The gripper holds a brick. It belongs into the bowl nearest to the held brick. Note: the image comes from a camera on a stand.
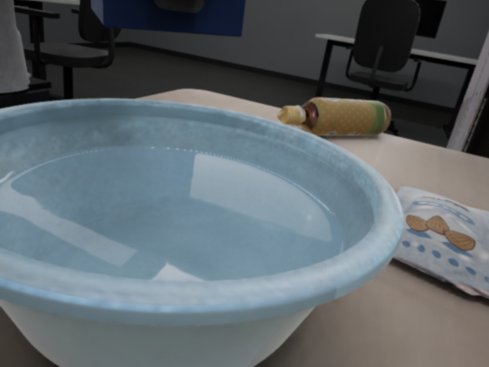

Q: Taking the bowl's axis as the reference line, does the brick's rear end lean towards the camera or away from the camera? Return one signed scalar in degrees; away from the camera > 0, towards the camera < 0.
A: -3.6
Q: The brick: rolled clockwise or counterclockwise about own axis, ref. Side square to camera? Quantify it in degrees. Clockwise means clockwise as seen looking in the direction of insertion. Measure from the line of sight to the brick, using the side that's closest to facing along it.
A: Counterclockwise, 13.2°
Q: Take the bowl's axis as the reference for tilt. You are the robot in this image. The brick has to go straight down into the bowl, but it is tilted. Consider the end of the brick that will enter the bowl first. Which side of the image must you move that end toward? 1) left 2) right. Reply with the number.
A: 1
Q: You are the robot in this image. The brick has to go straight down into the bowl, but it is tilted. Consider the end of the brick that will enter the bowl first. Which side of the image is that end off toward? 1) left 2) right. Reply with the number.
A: 2
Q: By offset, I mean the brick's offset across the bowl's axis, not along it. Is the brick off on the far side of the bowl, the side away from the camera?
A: Yes
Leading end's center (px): (162, 22)
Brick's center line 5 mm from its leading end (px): (162, 12)
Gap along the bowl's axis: 83.2 mm
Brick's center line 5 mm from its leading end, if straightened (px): (163, 12)
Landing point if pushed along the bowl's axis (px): (153, 165)
